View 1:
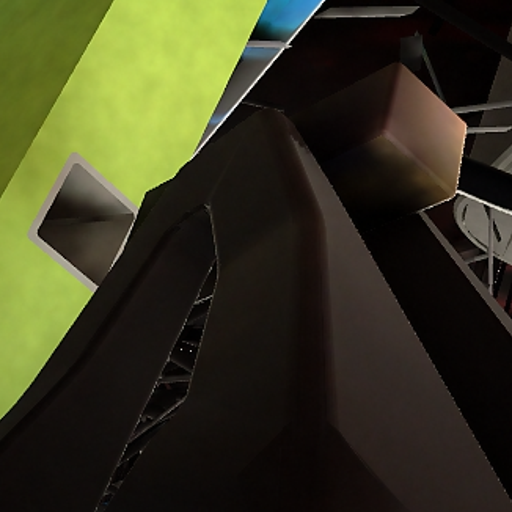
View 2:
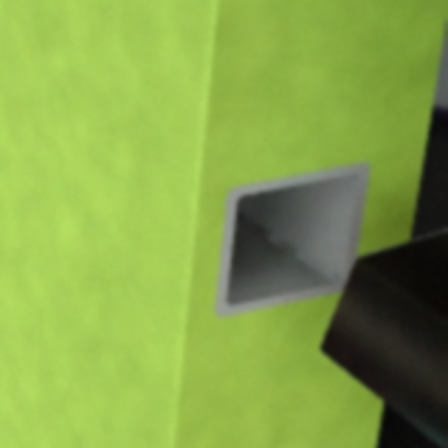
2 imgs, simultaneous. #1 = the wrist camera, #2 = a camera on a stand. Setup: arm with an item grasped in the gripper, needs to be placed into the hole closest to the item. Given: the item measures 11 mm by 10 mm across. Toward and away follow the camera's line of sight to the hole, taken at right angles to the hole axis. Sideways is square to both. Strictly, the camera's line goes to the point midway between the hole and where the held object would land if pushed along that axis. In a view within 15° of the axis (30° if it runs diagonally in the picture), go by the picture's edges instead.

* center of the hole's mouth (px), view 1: [87, 224]
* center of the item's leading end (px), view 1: [165, 248]
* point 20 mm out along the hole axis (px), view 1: [196, 216]
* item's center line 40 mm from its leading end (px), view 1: [425, 127]
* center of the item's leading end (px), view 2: [383, 288]
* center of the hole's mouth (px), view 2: [291, 240]
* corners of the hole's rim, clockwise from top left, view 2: [237, 196], [359, 172], [343, 282], [225, 306]
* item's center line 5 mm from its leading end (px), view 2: [435, 325]
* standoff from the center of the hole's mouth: 13.9 mm
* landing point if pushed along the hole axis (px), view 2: [271, 219]
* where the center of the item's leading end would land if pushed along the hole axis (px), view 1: [91, 252]
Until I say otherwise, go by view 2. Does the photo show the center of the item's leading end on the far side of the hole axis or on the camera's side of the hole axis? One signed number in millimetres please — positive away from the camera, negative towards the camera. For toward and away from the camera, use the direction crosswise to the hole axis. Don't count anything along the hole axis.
-3.5
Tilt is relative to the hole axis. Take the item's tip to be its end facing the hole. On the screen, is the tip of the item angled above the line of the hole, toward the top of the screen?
Yes
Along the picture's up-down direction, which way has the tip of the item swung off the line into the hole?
Upward
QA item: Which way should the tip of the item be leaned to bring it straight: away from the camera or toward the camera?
The tip should be leaned 15° away from the camera.
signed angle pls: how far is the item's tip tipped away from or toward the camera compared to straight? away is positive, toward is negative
-15°
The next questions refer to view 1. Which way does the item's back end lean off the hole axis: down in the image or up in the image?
up
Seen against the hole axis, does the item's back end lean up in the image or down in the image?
up
